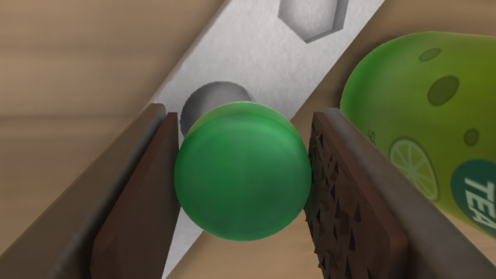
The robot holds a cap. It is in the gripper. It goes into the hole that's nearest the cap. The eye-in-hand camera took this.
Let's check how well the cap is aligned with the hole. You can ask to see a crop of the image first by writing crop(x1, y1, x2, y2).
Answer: crop(70, 50, 290, 270)
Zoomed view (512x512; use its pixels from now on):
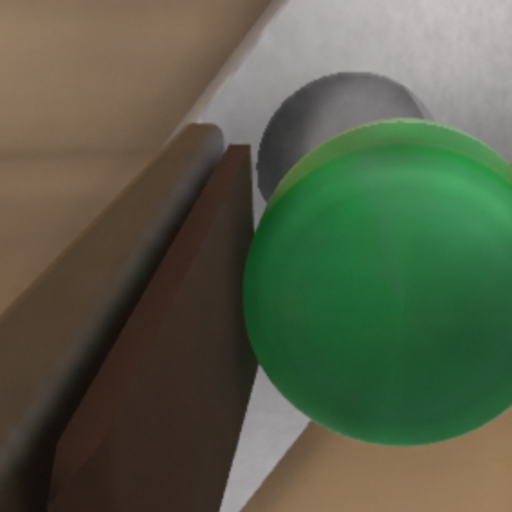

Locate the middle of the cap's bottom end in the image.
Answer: (403, 253)

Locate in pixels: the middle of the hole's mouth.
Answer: (353, 167)

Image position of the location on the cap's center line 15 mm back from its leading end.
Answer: (402, 309)

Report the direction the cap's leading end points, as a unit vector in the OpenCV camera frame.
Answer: [-0.01, -0.28, 0.96]

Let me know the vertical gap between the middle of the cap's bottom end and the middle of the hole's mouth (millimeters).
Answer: 50.7 mm

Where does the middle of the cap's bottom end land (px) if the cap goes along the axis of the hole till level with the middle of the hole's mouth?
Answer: (328, 153)

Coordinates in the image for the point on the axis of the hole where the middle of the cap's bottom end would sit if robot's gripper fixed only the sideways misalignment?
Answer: (438, 273)

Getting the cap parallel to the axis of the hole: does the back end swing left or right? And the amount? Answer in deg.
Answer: Right, 14°

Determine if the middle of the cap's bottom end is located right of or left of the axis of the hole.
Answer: Left

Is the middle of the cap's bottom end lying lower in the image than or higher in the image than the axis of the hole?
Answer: Higher
